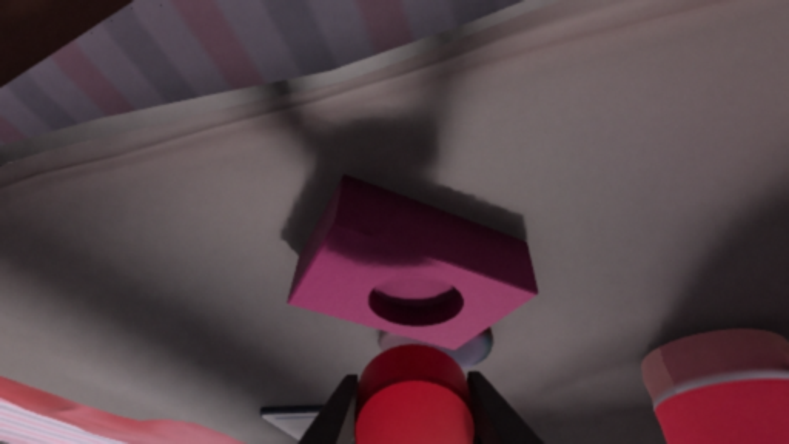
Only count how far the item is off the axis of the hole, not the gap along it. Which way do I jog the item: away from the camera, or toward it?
away
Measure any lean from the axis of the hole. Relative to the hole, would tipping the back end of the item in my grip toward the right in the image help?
No
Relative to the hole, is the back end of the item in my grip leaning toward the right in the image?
Yes
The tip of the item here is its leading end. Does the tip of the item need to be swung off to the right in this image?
Yes.
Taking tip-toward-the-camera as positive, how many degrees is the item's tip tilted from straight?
-34 degrees
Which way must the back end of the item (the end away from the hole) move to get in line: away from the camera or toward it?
Away from the camera
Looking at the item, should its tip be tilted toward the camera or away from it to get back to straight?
toward
